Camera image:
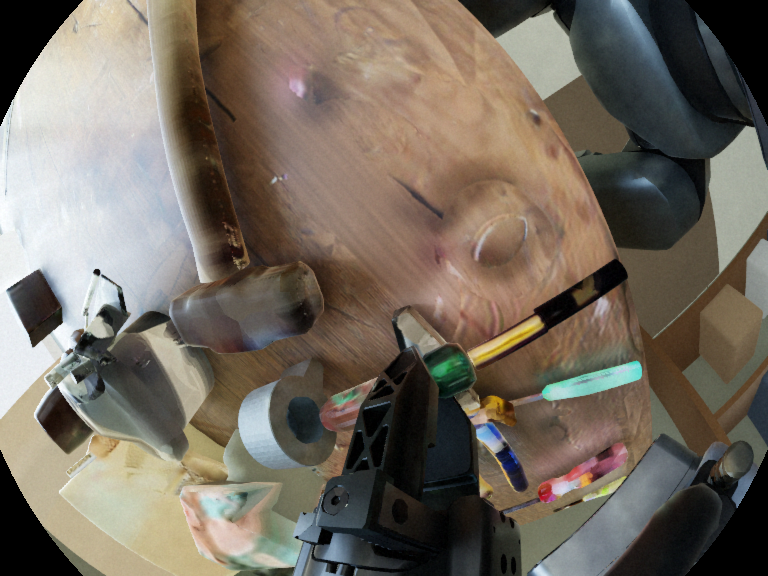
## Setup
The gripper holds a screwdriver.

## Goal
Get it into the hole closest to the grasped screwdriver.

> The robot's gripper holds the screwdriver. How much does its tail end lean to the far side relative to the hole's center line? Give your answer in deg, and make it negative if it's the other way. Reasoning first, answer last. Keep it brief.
Leading end at (328, 418)
50 mm back along its center line: (405, 388)
If it were straight, that would be at (406, 393)
The difference has a component of 1.6 px to the far side
At about 0.82 px/mm, that's 1.6 / 0.82 = 2.0 mm
Its tail end leans asin(2.0 / 50) = 2° that way, so its leading end points to the near side
So: 2
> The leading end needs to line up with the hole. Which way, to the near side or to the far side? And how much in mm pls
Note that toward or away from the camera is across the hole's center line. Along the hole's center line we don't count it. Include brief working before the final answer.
Leading end at (328, 418), hole at (306, 419)
Gap along the axis ≈ 4.2 mm
Pushed straight in, it lands at (322, 419)
Its miss has a component of 15.5 px to the far side
Scale that way ≈ 1.19 px/mm
Offset = 15.5 / 1.19 = 13.0 mm
So: 13.0 mm to the near side
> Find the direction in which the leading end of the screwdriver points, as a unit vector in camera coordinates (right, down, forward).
[-0.83, 0.48, 0.27]
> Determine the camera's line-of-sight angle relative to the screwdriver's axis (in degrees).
53
